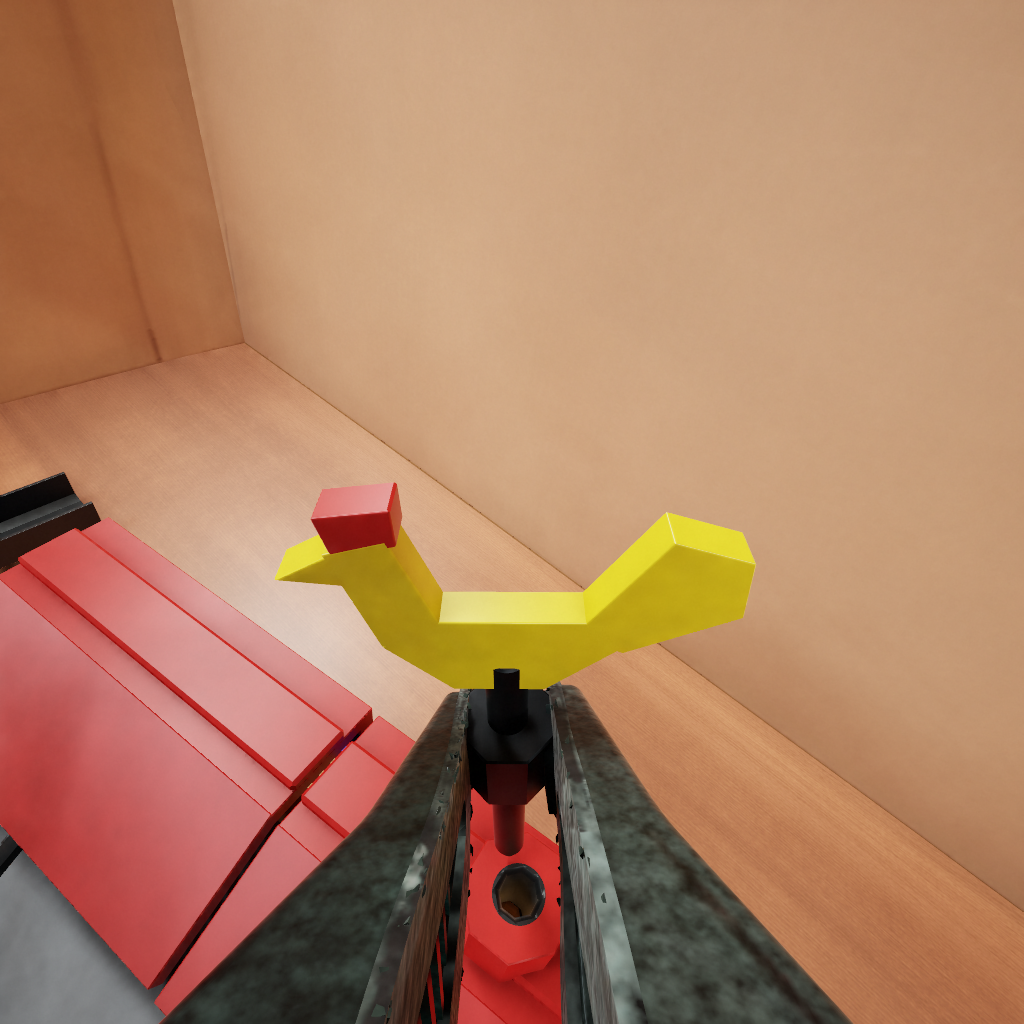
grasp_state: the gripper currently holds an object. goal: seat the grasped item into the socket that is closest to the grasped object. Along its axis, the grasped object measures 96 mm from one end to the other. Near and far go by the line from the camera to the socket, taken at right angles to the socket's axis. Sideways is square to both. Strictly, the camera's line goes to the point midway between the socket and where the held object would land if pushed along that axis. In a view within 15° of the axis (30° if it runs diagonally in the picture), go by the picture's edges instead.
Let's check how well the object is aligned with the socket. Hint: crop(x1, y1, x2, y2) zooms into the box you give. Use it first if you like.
crop(390, 720, 620, 950)
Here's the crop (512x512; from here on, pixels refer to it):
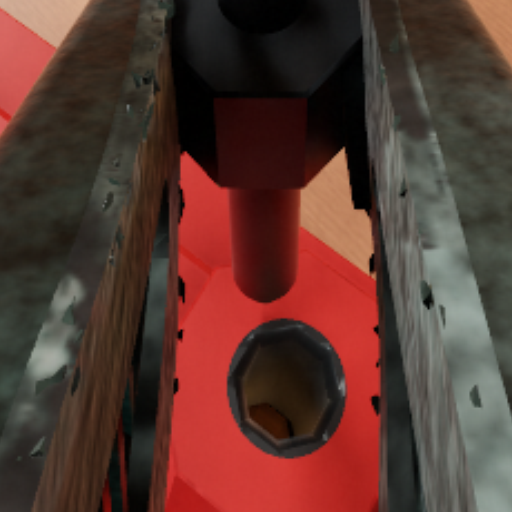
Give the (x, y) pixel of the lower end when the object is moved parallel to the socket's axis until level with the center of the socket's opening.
[261, 300]
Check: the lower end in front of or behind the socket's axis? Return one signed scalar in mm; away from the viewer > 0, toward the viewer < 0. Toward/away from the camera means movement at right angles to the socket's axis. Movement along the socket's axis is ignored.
5.5
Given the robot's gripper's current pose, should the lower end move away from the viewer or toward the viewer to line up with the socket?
Toward
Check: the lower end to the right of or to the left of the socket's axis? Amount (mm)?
Left, 4.9 mm
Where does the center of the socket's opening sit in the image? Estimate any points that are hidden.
[286, 386]
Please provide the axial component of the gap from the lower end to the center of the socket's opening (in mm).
2.8 mm
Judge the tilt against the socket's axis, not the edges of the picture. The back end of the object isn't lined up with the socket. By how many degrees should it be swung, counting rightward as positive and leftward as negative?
+6.9°
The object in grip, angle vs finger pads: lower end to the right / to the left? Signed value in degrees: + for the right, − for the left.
-0.1
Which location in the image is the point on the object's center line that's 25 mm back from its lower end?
[263, 177]
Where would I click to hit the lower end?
[265, 289]
